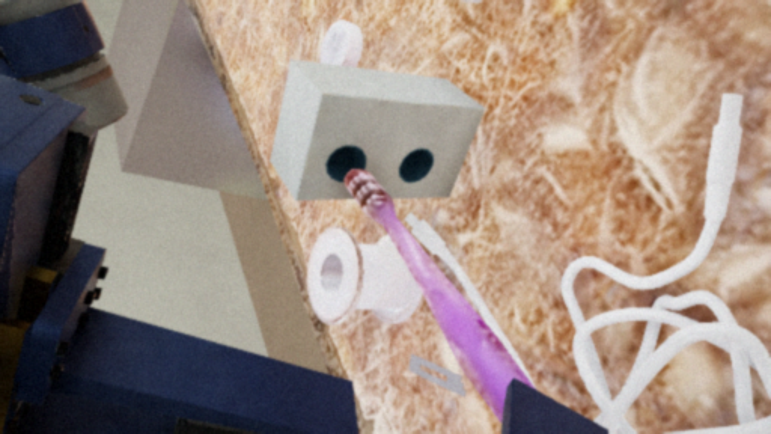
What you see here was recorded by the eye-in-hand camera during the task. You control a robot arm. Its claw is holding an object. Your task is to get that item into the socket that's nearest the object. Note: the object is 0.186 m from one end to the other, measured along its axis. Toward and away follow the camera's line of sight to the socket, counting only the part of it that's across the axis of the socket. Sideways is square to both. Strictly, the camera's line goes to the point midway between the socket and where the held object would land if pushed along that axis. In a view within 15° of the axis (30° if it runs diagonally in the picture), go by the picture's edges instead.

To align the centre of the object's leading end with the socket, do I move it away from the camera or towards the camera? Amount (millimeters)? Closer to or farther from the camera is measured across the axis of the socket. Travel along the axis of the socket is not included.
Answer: 4.8 mm towards
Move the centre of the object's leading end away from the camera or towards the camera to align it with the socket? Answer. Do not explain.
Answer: towards
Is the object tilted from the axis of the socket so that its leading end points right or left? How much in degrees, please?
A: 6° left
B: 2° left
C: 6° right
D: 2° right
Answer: D
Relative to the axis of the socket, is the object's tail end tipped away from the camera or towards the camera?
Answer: towards
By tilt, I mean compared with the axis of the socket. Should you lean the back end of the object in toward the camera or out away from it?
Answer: away
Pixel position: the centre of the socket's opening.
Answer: [346, 164]
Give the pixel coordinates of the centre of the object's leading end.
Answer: [354, 174]
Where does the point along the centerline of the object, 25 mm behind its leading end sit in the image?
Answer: [376, 205]
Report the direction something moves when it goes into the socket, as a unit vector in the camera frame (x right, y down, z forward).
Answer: [-0.46, -0.57, 0.68]
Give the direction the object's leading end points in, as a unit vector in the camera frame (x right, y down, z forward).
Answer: [-0.40, -0.56, 0.72]
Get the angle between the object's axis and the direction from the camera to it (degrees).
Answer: 38
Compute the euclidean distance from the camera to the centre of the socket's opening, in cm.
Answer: 25.4 cm
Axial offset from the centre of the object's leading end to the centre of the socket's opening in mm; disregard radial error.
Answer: 3.5 mm
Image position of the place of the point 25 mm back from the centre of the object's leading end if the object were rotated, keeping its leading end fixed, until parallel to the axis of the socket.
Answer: [380, 205]
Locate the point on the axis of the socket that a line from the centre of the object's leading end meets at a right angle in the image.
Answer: [349, 168]
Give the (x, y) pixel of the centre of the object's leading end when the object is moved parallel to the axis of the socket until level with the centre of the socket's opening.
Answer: [351, 170]
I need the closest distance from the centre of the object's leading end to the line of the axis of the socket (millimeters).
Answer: 4.8
